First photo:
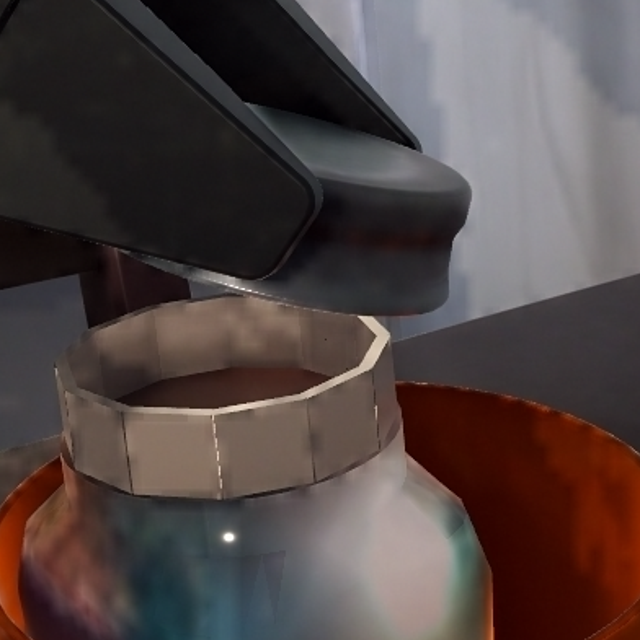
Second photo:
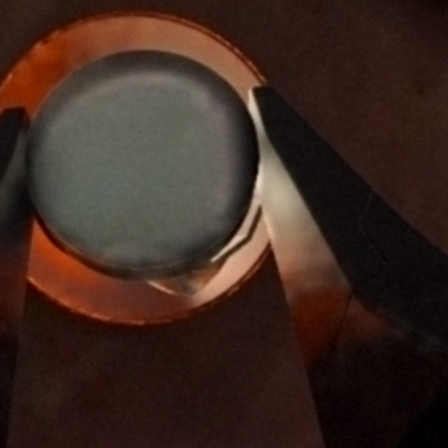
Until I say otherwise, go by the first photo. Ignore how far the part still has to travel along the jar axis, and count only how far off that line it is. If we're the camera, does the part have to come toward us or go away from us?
toward us
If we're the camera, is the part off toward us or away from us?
away from us
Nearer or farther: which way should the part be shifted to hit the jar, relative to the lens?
Nearer
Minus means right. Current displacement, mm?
-5.4 mm
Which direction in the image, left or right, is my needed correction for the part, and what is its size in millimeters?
Left, 5.4 mm
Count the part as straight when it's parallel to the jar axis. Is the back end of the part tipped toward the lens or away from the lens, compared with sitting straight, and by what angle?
Away from the lens, 3°
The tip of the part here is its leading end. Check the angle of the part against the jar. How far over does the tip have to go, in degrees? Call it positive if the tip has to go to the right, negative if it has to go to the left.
+19°
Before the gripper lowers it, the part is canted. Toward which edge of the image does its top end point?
Right
